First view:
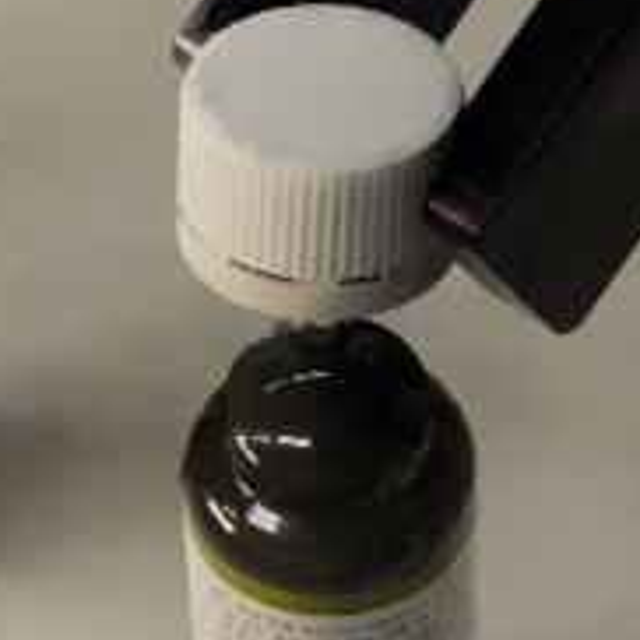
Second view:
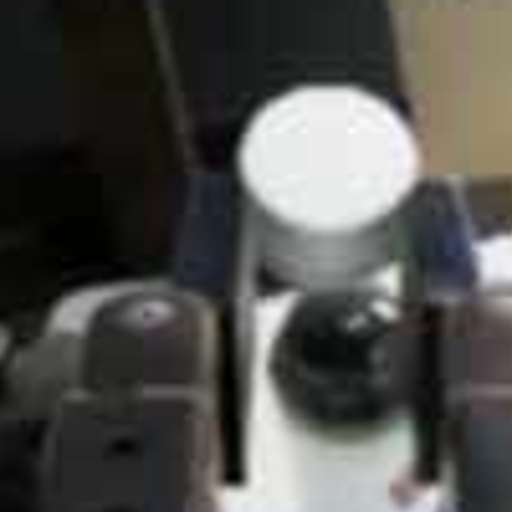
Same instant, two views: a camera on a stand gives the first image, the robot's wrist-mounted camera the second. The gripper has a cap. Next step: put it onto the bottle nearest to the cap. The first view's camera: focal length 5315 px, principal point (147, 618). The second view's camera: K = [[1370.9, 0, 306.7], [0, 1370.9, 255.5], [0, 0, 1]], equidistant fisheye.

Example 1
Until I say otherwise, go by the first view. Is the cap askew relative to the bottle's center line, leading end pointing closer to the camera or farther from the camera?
closer
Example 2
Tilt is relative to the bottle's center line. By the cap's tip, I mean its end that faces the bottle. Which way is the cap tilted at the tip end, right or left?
Left
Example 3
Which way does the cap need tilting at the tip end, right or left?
Right
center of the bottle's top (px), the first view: (326, 394)
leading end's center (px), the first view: (319, 231)
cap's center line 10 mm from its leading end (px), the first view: (322, 125)
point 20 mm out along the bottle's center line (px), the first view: (319, 235)
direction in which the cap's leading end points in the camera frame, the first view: [0.00, 0.73, 0.69]
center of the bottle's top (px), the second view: (343, 320)
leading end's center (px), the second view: (326, 216)
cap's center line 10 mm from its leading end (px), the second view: (327, 172)
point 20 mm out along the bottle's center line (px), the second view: (329, 222)
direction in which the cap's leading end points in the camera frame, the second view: [0.00, 0.49, 0.87]
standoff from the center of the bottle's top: 20.9 mm
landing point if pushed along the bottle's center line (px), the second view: (340, 318)
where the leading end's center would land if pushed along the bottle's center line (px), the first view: (327, 398)
